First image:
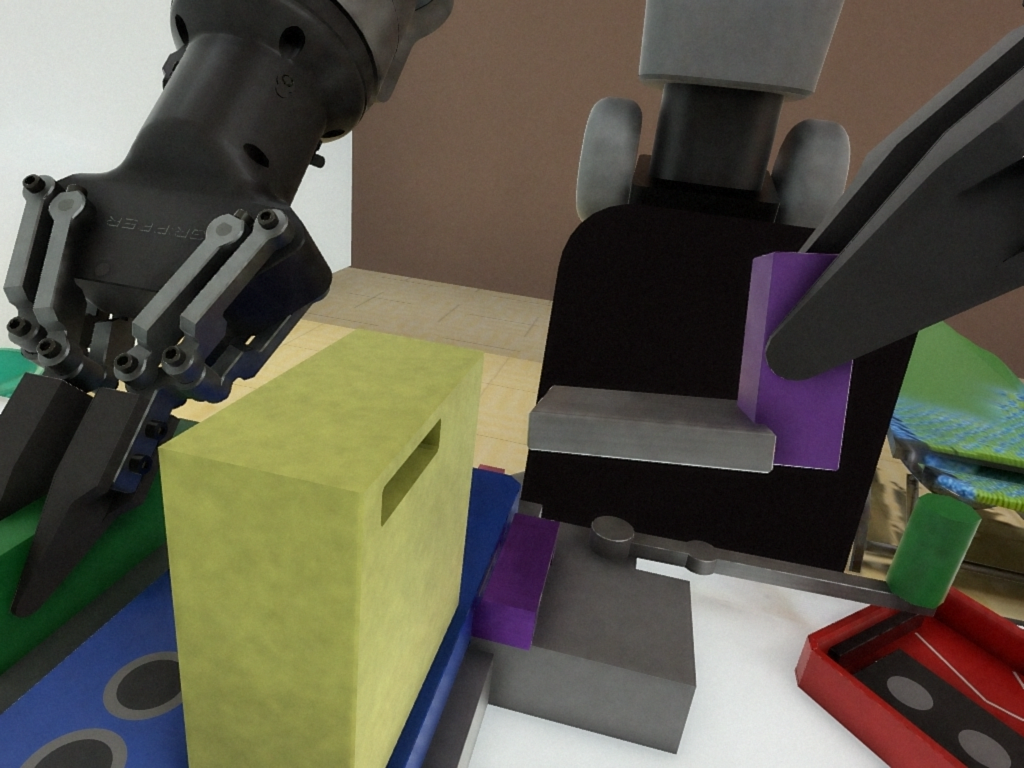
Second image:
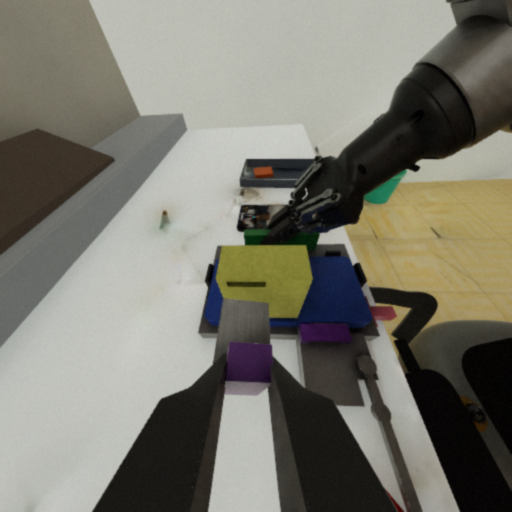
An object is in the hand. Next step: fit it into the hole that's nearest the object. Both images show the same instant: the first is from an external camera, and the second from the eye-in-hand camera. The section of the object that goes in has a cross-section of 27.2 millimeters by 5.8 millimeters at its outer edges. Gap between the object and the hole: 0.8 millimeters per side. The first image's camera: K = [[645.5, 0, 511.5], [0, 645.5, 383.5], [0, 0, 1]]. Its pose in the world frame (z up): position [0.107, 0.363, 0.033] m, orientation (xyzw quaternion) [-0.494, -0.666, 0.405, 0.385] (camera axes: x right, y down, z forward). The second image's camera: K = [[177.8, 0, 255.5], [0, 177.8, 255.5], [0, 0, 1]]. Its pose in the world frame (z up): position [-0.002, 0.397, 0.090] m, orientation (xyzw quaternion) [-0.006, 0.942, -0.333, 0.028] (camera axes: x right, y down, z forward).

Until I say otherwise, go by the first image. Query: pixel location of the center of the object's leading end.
(540, 413)

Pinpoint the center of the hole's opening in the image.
(414, 467)

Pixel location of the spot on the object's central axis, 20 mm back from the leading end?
(664, 424)

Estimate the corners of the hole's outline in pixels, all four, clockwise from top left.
(441, 416), (438, 450), (380, 529), (382, 488)

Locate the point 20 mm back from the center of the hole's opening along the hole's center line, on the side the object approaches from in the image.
(525, 491)

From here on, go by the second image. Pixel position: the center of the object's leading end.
(245, 302)

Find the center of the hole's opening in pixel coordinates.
(246, 284)

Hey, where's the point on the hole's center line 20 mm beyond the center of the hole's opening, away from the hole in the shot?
(244, 310)

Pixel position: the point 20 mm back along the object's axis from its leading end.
(243, 336)

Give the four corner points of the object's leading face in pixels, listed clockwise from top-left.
(223, 297), (268, 302), (266, 306), (222, 302)

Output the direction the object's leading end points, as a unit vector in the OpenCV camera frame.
[0.01, -0.71, 0.70]

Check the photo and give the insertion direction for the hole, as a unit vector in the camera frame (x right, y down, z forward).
[0.03, -0.78, 0.63]

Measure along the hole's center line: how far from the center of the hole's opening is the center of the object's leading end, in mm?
20 mm

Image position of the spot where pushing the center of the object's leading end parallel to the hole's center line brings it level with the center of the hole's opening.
(247, 274)

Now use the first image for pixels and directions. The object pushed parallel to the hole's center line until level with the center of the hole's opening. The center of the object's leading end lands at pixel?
(423, 390)

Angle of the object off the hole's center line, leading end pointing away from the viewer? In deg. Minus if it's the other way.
1

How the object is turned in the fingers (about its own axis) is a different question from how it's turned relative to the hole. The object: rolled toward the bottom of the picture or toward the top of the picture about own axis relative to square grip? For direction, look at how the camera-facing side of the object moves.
Up

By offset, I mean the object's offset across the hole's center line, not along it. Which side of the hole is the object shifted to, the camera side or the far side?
The camera side, 5 mm.

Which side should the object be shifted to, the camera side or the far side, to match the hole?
The far side, 5 mm.

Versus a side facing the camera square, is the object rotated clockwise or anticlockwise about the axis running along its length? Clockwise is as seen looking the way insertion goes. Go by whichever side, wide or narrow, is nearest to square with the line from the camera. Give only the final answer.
Anticlockwise

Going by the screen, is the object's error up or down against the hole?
The error is up on the screen.

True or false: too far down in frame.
False

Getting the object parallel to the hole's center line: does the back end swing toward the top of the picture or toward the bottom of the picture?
Down

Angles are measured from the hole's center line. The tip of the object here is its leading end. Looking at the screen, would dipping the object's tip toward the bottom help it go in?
No

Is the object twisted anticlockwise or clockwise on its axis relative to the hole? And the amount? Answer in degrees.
12° clockwise
